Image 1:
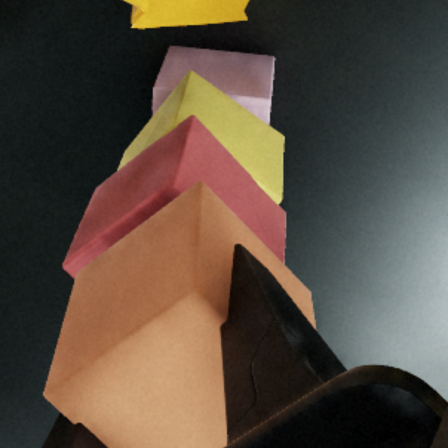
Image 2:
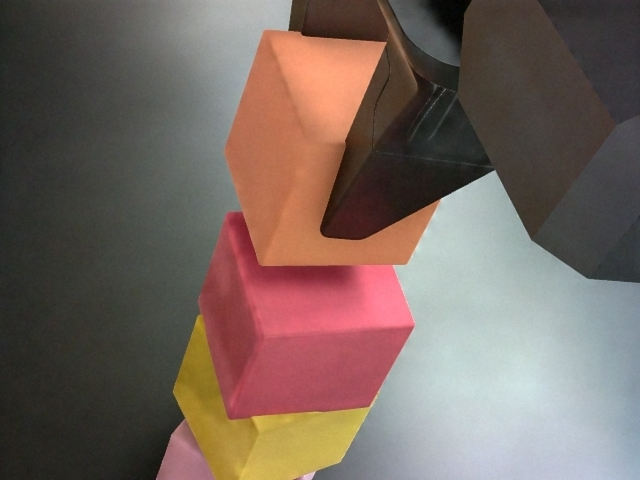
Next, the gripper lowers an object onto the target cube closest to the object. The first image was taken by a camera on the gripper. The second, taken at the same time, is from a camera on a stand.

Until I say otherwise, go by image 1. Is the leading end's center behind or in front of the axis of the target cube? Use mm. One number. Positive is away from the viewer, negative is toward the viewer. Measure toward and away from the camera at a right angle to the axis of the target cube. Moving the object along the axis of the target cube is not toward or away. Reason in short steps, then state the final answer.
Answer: Image 1: leading end at [193, 281], target cube at [169, 282]
Image 2: leading end at [313, 208], target cube at [320, 267]
Let g be the gap along the axis, d the offset away from image 1's camera, and s the offset to the right in image 1
s ≈ 4.8 mm
In image 1 it looks -1.4 mm out along the axis: 0.61 g + 0.79 d - 0.02 s = -1.4
In image 2 it looks 11.5 mm out along the axis: 0.67 g - 0.24 d + 0.7 s = 11.5
Solving: g = 9.1 mm, d = -8.6 mm
Final answer: -8.6

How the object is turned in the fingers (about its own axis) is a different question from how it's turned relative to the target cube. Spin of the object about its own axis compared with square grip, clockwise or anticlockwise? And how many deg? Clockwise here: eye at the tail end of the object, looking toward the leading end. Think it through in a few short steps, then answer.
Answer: Across its leading end, its midline runs from [131, 325] to [258, 235]
Square in the fingers, that would run from [131, 325] to [258, 235]
So it's rolled about 0°
Final answer: 0°

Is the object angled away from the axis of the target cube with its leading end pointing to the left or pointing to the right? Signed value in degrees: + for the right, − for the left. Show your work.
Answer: Leading end at [193, 281]
30 mm back along its center line: [186, 387]
If it were straight, that would be at [172, 387]
The difference has a component of 13.1 px to the right
At about 5.73 px/mm, that's 13.1 / 5.73 = 2.3 mm
Its tail end leans asin(2.3 / 30) = 4° that way, so its leading end points to the left
Final answer: -4

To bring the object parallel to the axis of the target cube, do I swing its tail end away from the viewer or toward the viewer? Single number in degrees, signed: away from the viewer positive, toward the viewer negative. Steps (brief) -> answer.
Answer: If it were straight, the object would be seen about 37° from end-on
It's seen about 37° from end-on
Its tail end leans 37 - 37 = 0°
Final answer: 0

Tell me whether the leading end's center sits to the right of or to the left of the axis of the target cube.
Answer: Right

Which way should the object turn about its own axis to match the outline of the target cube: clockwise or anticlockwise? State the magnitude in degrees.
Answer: 1° anticlockwise
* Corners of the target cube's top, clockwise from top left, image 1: [58, 266], [172, 182], [285, 299], [167, 375]
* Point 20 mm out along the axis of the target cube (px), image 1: [155, 345]
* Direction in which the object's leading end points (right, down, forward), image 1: [0.06, -0.32, 0.95]
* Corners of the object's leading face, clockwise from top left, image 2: [222, 151], [361, 156], [407, 266], [258, 267]
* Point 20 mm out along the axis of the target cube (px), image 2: [345, 208]
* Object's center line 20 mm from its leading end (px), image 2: [341, 141]
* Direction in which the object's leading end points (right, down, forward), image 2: [-0.30, 0.68, 0.67]
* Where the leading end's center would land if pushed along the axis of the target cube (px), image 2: [303, 233]
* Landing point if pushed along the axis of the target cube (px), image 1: [198, 255]

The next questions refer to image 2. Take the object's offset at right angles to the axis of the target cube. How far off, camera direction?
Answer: 7.5 mm too far from the camera.

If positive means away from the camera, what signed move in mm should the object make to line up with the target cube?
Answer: -7.5 mm
